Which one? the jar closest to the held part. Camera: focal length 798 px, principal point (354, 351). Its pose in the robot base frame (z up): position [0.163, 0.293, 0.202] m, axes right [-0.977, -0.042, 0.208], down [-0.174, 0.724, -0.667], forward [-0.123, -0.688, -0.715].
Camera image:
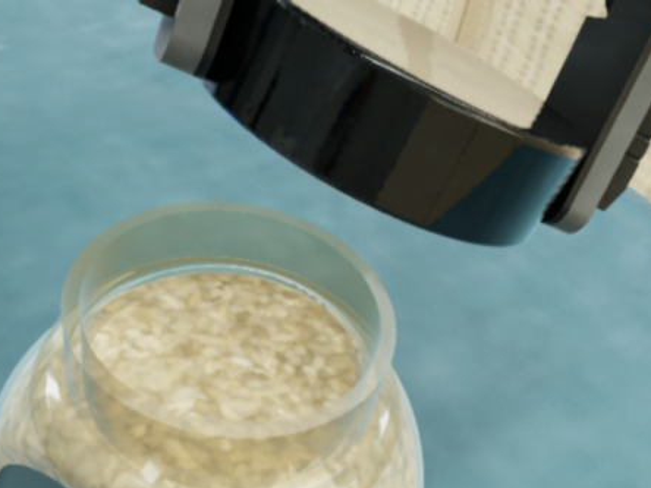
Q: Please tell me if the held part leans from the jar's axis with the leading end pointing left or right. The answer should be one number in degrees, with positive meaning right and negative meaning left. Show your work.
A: Leading end at (369, 143)
10 mm back along its center line: (395, 92)
If it were straight, that would be at (382, 93)
The difference has a component of 13.7 px right
At about 5.8 px/mm, that's 13.7 / 5.8 = 2.4 mm
Its back end leans asin(2.4 / 10) = 14° that way, so its leading end points left
=> -14

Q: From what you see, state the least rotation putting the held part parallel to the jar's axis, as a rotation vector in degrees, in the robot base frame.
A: [-15, 14, 0]

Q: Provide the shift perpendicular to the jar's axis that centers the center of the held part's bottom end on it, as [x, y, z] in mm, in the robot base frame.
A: [18.5, 18.5, 0.0]

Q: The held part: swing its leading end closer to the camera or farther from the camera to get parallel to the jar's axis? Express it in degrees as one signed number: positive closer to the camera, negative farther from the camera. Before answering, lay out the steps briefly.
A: If it were straight, the held part would be seen about 59° from end-on
It's seen about 76° from end-on
Its back end leans 76 - 59 = 17° farther from the camera, so its leading end points closer to the camera
=> -17

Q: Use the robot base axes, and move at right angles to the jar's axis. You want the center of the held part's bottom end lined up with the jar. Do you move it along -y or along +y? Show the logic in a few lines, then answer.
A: Move right ≈ -17.8 mm, along [-1.00, 0.04, 0.00]
Move farther from the camera ≈ -19.2 mm, along [-0.04, -1.00, 0.00]
y: -17.8 × 0.04 + -19.2 × -1.0 = 18.5 mm
=> +y

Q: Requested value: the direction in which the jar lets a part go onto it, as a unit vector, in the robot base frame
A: [0.00, 0.00, -1.00]

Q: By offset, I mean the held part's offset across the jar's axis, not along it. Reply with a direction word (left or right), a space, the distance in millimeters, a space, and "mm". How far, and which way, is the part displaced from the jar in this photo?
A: right 17.8 mm

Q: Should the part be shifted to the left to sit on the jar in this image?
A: Yes

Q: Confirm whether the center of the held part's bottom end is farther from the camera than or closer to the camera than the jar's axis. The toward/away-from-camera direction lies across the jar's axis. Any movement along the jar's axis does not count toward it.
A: Farther

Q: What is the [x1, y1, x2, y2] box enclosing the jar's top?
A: [60, 200, 394, 438]

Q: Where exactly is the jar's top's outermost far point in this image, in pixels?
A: (262, 205)

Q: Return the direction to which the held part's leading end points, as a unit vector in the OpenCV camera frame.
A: [-0.45, 0.77, 0.46]

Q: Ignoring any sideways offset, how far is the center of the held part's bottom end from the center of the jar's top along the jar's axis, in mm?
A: 27.4 mm

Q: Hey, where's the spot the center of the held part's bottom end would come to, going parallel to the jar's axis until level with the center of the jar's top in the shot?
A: (339, 258)
